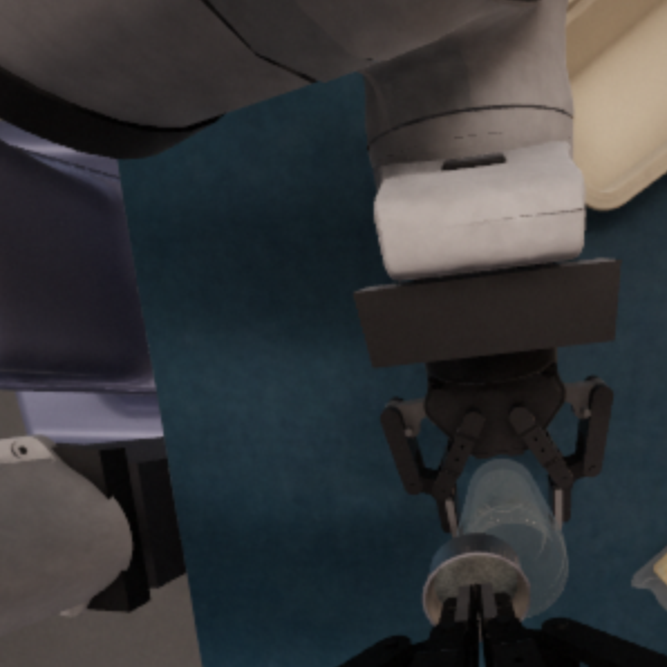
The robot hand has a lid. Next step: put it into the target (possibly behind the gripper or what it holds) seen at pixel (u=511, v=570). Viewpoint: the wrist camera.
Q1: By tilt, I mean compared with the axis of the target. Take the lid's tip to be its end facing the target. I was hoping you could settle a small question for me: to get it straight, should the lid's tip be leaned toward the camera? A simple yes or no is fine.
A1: No
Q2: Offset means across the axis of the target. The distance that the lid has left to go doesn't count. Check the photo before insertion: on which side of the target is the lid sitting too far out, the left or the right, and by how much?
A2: The left, 19.2 mm
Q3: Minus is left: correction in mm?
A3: 19.2 mm
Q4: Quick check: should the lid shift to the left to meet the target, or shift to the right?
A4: It should shift to the right.
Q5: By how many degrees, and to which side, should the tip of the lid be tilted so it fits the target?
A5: 4° to the right
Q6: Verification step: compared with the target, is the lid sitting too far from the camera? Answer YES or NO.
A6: NO
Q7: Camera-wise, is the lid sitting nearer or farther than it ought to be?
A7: nearer
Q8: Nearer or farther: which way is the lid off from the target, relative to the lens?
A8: Nearer
